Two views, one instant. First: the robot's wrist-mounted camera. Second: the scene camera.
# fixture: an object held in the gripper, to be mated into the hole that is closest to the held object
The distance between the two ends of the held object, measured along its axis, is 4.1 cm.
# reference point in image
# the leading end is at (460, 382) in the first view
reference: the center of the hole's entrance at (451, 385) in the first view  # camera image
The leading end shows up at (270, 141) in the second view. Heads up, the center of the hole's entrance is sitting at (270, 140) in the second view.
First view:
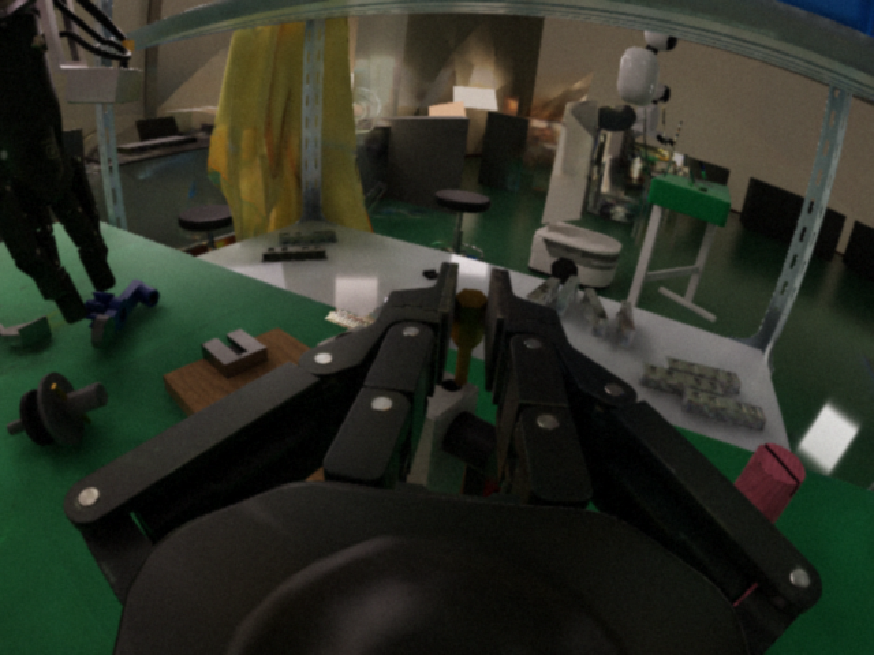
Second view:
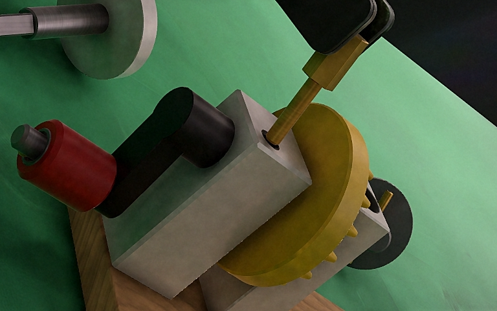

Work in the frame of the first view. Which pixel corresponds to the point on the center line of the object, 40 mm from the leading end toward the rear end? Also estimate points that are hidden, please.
(471, 300)
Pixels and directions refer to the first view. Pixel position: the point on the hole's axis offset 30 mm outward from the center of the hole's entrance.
(461, 315)
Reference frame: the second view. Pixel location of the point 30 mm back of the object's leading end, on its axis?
(331, 61)
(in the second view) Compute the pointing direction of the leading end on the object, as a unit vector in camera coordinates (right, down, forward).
[-0.59, 0.78, 0.21]
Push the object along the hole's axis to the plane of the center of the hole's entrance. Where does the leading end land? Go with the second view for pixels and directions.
(268, 143)
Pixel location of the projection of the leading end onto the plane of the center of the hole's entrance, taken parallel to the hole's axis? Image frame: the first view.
(460, 384)
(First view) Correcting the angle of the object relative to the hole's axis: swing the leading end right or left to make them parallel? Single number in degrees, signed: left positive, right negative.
1
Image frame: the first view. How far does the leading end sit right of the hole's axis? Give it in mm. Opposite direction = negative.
3
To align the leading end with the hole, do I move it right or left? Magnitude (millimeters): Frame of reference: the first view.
Left, 3 mm
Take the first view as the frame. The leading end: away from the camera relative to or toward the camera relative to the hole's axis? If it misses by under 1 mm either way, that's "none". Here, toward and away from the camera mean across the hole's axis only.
Away
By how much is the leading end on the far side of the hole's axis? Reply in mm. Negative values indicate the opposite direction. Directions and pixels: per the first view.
2
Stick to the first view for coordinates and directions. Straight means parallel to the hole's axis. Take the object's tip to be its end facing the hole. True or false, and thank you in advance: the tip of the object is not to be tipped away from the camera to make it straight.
True
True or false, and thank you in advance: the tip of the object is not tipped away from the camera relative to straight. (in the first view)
False
